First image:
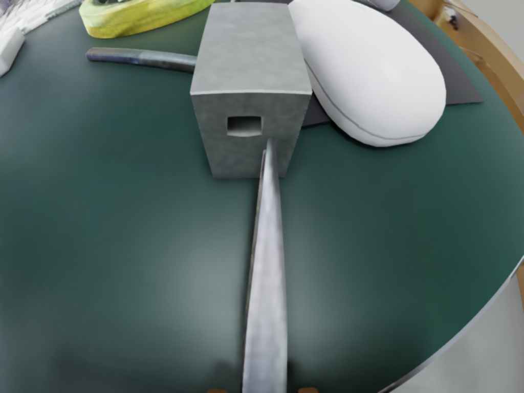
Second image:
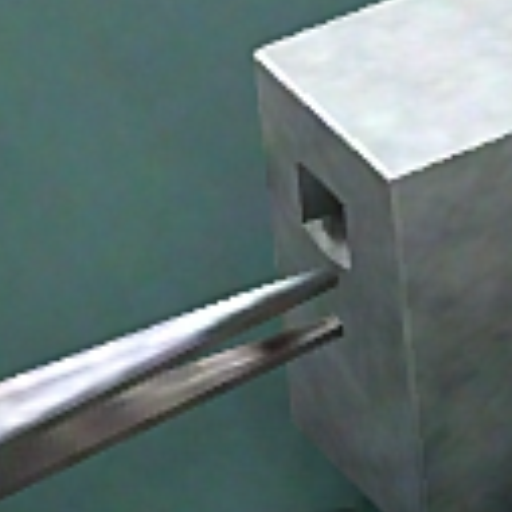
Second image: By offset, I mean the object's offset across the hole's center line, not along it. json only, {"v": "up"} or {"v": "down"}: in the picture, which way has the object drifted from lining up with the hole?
{"v": "down"}
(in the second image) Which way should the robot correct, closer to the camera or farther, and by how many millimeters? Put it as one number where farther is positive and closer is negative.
+2.0 mm
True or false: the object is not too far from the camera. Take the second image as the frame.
True
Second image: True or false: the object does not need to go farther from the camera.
False
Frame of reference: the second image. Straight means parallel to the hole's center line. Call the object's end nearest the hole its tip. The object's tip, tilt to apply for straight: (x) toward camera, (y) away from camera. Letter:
y
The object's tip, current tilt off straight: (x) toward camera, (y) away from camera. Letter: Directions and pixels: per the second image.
x
